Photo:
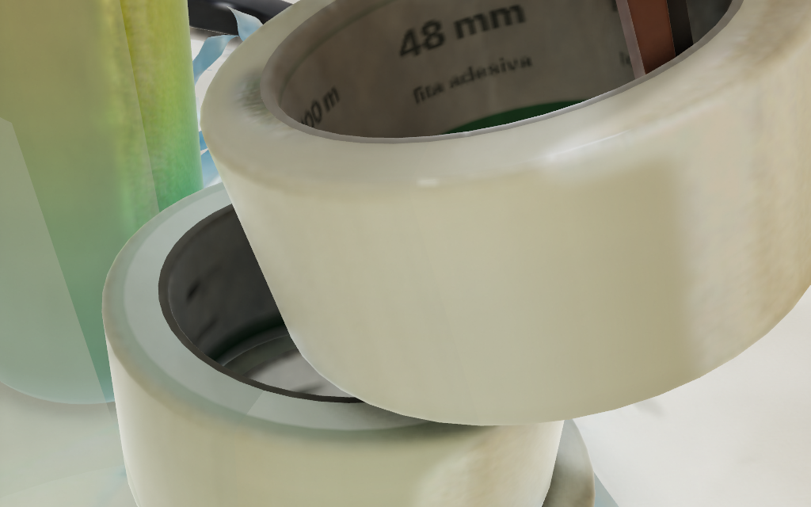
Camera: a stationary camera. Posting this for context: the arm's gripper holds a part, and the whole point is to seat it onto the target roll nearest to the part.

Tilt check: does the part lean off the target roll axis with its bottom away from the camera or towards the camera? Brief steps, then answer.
If it were straight, the part would be seen about 59° from end-on
It's seen about 56° from end-on
Its upper end leans 59 - 56 = 3° towards the camera, so its bottom points away from the camera
Final answer: away

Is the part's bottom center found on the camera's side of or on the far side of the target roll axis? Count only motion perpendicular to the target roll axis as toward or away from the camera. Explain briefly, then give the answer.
Bottom at (537, 230), target roll at (349, 275)
Gap along the axis ≈ 20.2 mm
Pushed straight on, it lands at (524, 310)
Its miss has a component of 16.8 px towards the camera
Scale that way ≈ 2.7 px/mm
Offset = 16.8 / 2.7 = 6.2 mm
Final answer: camera's side

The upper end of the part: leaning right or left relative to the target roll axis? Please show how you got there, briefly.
Bottom at (537, 230)
30 mm back along its center line: (508, 98)
If it were straight, that would be at (561, 92)
The difference has a component of 51.7 px left
At about 5.46 px/mm, that's 51.7 / 5.46 = 9.5 mm
Its upper end leans asin(9.5 / 30) = 18° that way, so its bottom points right
Final answer: left

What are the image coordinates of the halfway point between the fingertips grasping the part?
(768, 111)

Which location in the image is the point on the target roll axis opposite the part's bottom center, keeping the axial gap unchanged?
(351, 196)
